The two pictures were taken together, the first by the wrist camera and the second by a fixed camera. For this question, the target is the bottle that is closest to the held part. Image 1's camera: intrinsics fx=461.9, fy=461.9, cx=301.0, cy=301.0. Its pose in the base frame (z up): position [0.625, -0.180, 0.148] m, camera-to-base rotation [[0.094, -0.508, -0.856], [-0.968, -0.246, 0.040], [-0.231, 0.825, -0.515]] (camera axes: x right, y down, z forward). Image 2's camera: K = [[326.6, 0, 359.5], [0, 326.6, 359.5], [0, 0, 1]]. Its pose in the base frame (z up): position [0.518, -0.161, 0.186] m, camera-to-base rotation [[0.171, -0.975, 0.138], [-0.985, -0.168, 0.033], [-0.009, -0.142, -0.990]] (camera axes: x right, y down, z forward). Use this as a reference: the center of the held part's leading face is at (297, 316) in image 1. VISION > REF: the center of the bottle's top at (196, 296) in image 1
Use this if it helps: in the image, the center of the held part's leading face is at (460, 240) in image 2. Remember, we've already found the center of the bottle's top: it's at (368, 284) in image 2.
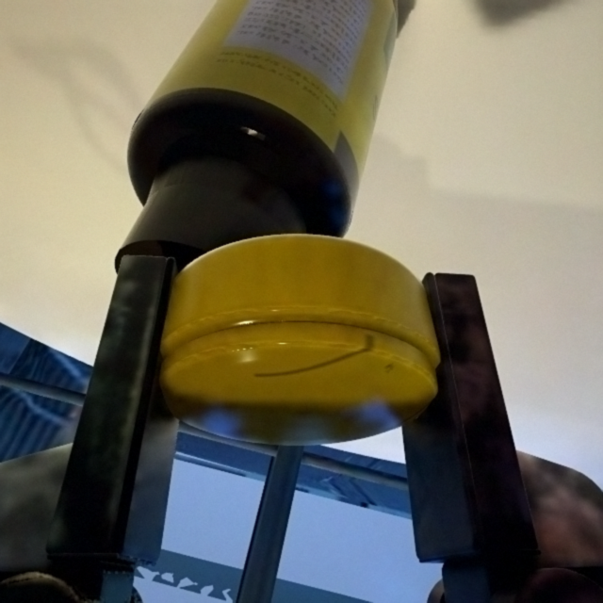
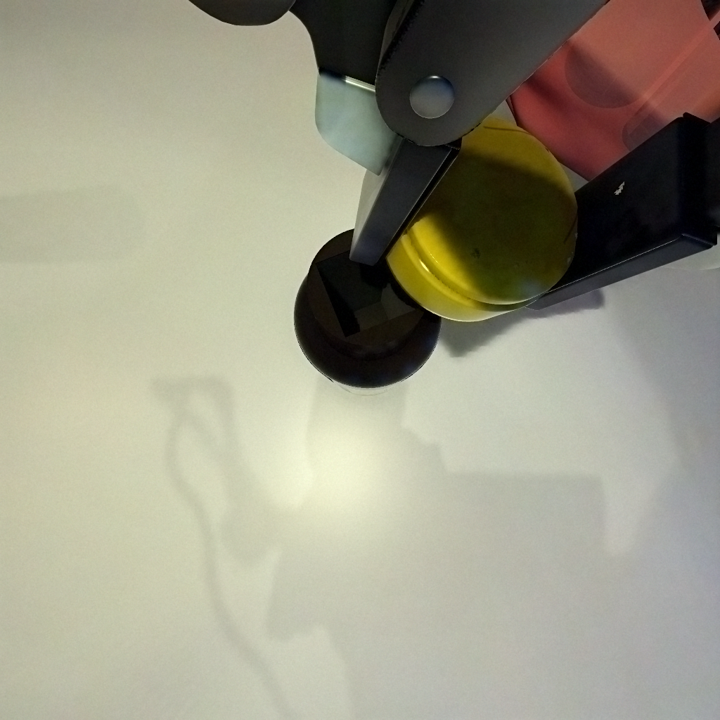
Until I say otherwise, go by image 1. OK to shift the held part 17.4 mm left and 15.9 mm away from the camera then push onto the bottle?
Not yet. Tilt the held part's back end 13° left and 4° away from the camera, pivoting on its leading end. Then make that move, and push it straight on.
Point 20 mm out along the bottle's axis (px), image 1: (154, 394)
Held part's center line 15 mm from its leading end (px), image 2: (500, 203)
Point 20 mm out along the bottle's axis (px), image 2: (370, 246)
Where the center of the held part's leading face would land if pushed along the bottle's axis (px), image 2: (453, 251)
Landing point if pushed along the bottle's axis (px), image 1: (305, 286)

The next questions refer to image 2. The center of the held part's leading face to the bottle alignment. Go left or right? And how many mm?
Left, 17.7 mm

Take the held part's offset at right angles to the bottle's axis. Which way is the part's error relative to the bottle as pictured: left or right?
Right
